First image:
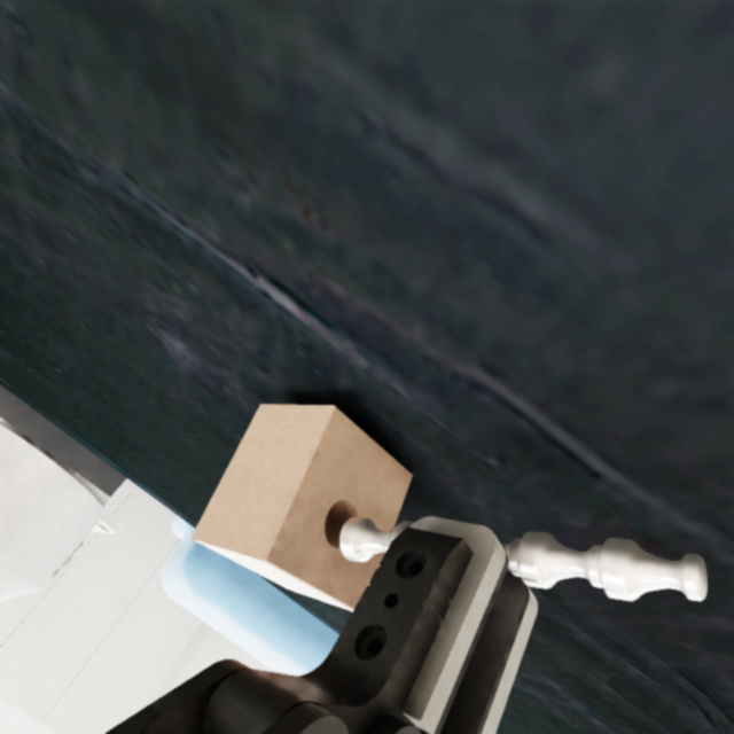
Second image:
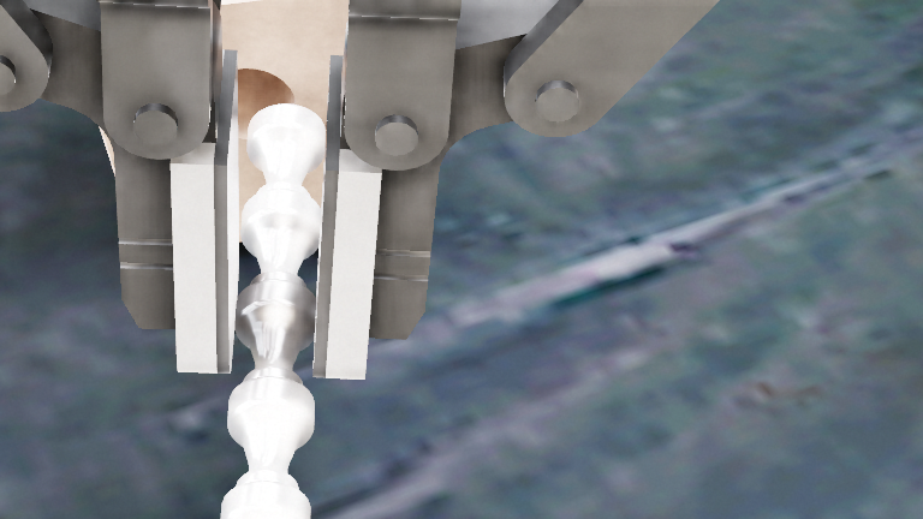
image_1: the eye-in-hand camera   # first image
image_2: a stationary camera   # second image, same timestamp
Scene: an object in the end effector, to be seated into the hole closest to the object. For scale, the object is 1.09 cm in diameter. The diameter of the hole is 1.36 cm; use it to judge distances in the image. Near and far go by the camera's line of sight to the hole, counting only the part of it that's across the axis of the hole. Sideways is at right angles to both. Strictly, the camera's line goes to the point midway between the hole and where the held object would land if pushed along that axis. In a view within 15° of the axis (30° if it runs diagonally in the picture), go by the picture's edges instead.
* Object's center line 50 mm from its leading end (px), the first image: [534, 559]
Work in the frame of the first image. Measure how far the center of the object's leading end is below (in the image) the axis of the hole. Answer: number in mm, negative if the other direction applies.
3.2
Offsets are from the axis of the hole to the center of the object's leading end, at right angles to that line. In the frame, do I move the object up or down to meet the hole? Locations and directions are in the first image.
up
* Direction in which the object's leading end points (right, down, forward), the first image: [-0.77, 0.10, 0.63]
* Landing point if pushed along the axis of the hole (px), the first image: [319, 530]
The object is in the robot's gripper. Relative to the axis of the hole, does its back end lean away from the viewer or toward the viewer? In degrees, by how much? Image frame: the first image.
Away, 1°
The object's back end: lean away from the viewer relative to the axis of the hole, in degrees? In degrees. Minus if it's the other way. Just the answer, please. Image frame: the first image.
1
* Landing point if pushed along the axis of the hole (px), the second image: [291, 72]
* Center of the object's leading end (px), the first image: [352, 538]
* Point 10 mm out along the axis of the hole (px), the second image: [245, 149]
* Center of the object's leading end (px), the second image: [287, 129]
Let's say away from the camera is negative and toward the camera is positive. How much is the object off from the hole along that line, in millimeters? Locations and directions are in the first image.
+8.4 mm
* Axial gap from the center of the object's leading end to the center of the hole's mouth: 12.8 mm
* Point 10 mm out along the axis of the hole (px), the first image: [367, 529]
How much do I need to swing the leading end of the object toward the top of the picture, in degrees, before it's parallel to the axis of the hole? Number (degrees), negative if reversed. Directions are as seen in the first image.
5
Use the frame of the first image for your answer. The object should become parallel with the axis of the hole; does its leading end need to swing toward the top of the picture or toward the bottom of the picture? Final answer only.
Up
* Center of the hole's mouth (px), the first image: [341, 523]
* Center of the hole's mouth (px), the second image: [249, 104]
